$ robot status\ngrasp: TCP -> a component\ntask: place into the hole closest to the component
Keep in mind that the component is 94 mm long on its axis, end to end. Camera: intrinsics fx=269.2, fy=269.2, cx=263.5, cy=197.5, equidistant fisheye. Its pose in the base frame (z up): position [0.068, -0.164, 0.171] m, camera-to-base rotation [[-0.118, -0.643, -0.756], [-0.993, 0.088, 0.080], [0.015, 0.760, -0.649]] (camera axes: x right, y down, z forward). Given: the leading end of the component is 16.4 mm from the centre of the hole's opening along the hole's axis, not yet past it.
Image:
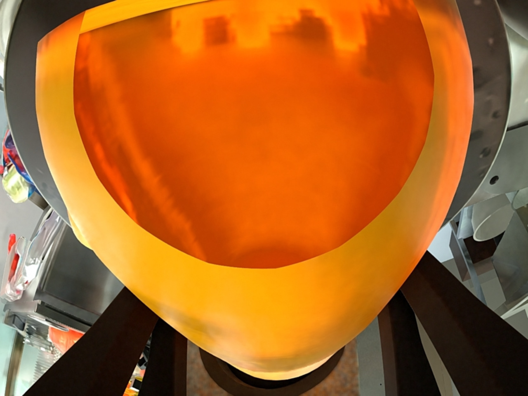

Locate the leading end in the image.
(283, 323)

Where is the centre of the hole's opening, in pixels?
(271, 334)

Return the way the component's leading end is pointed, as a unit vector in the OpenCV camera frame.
[0.09, 0.74, 0.66]

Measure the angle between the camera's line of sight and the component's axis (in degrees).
21.5 deg

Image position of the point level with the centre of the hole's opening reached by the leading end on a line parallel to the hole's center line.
(285, 332)

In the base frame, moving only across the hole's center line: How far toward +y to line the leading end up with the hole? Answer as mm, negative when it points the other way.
+5.7

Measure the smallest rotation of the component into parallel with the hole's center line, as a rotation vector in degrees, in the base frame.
[0, -8, 1]

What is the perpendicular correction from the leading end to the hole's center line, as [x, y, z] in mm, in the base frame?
[0.0, 5.7, 0.7]

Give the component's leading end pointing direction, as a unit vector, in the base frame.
[-0.99, 0.03, 0.14]

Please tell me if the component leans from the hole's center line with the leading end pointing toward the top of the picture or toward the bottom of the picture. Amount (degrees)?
Down, 7.8 deg

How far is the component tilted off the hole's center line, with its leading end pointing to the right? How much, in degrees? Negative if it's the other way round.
-1.3
